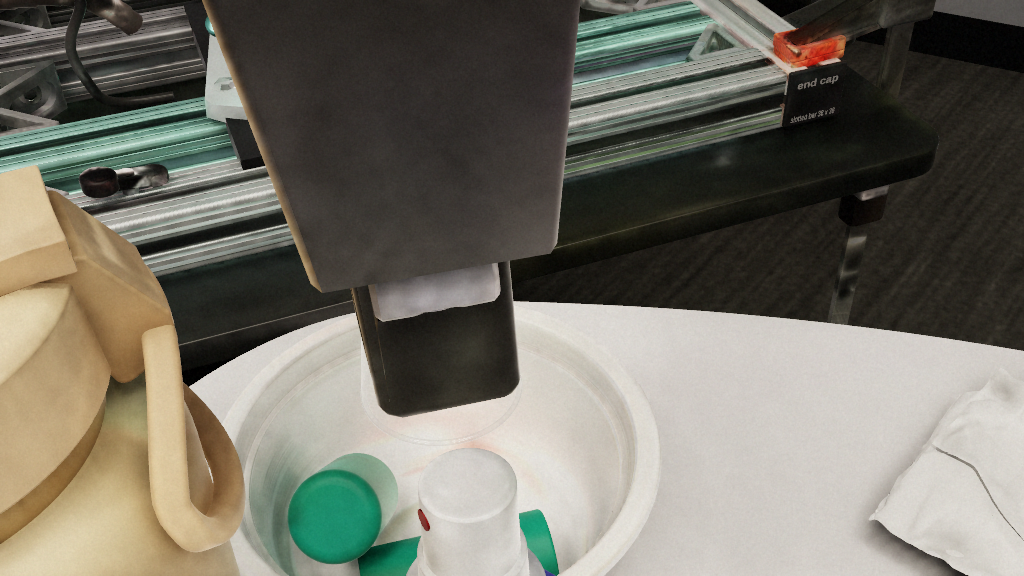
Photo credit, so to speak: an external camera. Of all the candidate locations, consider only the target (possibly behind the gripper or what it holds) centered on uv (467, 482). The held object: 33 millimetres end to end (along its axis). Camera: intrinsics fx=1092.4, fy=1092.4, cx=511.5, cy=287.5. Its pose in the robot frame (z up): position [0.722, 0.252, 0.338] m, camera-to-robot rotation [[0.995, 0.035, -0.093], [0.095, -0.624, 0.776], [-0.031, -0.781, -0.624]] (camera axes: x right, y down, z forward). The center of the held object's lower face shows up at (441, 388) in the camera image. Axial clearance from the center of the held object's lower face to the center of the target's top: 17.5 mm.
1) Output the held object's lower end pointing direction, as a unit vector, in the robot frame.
[-0.01, -0.02, -1.00]

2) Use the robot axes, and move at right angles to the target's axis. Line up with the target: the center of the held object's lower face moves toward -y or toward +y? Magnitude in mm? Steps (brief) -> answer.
Move to the right ≈ 2.9 mm, along [0.98, 0.20, 0.00]
Move away from the viewer ≈ -6.0 mm, along [-0.20, 0.98, 0.00]
y: 2.9 × 0.2 + -6.0 × 0.98 = -5.3 mm
=> -y, 5.3 mm

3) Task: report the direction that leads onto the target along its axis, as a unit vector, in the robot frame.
[0.00, 0.00, -1.00]

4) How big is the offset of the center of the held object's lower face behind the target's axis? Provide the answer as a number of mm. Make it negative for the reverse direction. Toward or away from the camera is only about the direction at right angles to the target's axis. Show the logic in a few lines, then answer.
Lower end at (441, 388), target at (467, 482)
Gap along the axis ≈ 17.5 mm
Pushed straight on, it lands at (448, 458)
Its miss has a component of 25.3 px away from the viewer
Scale that way ≈ 4.21 px/mm
Offset = 25.3 / 4.21 = 6.0 mm
=> 6.0
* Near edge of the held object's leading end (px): (446, 446)
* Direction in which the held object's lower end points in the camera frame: [0.02, 0.79, 0.61]
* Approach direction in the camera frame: [0.03, 0.78, 0.62]
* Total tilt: 1°
